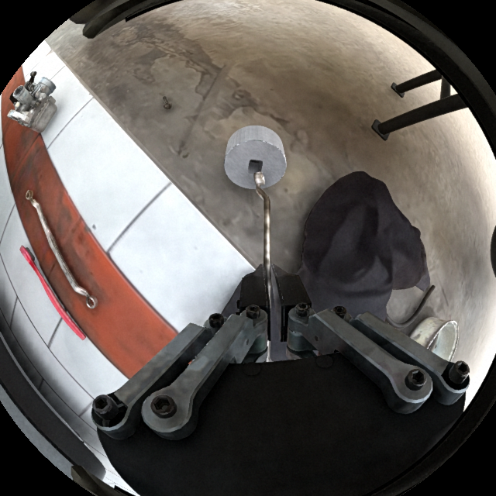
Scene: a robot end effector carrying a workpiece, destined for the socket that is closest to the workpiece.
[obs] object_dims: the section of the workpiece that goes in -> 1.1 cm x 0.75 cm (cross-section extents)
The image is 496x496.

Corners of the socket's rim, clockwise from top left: [249, 159], [263, 161], [260, 174], [247, 173]
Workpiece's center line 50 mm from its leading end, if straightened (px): [259, 221]
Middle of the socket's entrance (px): [255, 167]
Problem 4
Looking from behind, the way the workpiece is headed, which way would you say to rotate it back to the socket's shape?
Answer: Clockwise.
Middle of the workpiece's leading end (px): [258, 173]
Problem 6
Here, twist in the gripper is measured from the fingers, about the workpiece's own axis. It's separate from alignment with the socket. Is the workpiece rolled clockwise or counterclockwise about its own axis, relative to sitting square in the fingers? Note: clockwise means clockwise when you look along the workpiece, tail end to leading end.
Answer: Counterclockwise
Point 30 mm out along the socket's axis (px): [255, 191]
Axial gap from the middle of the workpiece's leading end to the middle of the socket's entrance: 9 mm
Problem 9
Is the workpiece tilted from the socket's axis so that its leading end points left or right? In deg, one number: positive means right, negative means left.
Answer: 0
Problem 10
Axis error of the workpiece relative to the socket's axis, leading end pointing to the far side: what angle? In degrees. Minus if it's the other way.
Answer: -16
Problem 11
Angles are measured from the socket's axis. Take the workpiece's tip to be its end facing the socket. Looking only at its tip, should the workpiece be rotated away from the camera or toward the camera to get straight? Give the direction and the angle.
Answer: Away from the camera, 16°
